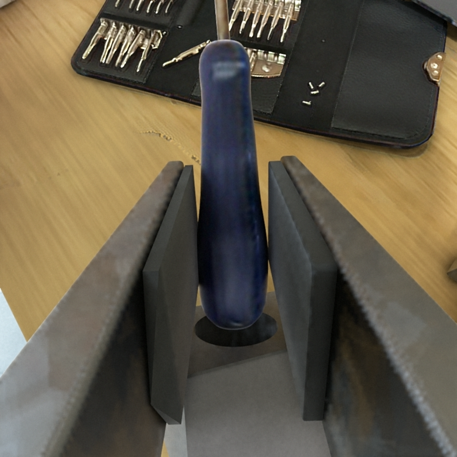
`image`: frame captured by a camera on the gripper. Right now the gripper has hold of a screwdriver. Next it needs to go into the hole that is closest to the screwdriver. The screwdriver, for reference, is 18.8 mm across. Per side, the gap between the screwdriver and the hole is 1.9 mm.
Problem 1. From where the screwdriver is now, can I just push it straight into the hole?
Not yet. Swing the screwdriver's tail end 4 degrees nearer to the camera, pivoting on its leading end. Shift the screwdriver 1.8 mm further from the camera. Then push it straight in.
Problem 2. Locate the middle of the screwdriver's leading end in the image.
(234, 324)
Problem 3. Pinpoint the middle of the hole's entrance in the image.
(235, 325)
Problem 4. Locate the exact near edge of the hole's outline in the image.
(236, 347)
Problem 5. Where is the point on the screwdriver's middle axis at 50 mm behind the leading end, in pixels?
(224, 133)
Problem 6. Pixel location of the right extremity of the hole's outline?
(277, 324)
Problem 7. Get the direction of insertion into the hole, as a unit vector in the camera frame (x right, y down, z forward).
[0.04, 0.98, 0.18]
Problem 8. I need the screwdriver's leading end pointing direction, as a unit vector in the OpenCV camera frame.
[0.06, 0.99, 0.11]
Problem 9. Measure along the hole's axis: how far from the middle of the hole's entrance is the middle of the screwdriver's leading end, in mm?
1.2 mm
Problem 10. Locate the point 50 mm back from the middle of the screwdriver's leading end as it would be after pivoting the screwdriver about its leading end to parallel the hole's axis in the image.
(226, 131)
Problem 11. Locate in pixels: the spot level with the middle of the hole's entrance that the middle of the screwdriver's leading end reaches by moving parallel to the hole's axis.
(235, 328)
